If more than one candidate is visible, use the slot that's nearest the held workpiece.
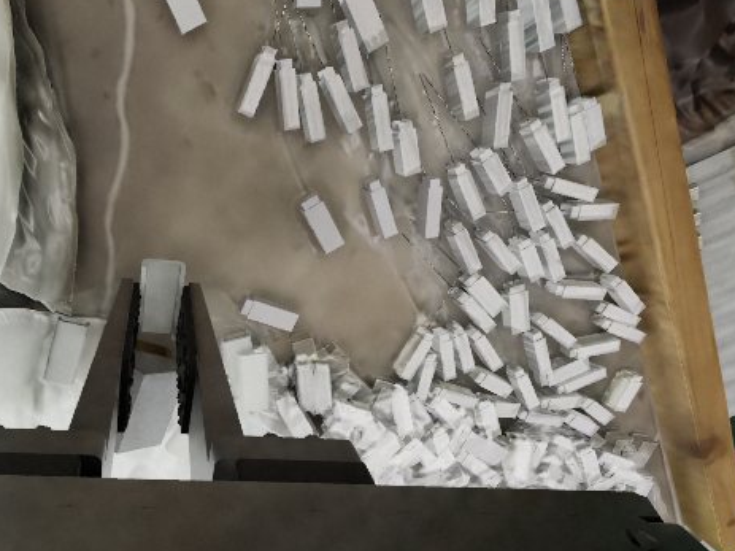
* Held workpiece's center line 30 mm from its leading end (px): (163, 267)
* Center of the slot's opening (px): (145, 347)
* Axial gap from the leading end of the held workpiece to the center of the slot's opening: 5 mm
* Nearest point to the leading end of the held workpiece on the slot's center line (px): (149, 335)

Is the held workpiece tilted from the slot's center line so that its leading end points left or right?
Right
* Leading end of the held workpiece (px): (156, 334)

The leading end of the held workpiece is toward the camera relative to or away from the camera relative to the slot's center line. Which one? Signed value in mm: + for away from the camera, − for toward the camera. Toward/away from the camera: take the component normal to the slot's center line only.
3

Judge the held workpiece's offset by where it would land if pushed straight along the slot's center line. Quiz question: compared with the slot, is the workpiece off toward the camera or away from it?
Away from it

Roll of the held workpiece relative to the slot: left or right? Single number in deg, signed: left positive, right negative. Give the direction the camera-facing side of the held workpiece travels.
0

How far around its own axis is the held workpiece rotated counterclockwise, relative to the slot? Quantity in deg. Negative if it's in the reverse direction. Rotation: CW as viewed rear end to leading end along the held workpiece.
0
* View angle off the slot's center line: 61°
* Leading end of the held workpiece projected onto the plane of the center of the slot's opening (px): (152, 345)
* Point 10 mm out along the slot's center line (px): (153, 323)

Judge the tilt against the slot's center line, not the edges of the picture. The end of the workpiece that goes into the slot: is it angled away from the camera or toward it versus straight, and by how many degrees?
Away from the camera, 17°

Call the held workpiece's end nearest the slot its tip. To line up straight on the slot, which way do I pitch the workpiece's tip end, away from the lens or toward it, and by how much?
Toward the lens, 17°
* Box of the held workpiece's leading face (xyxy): [136, 328, 176, 340]
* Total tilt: 19°
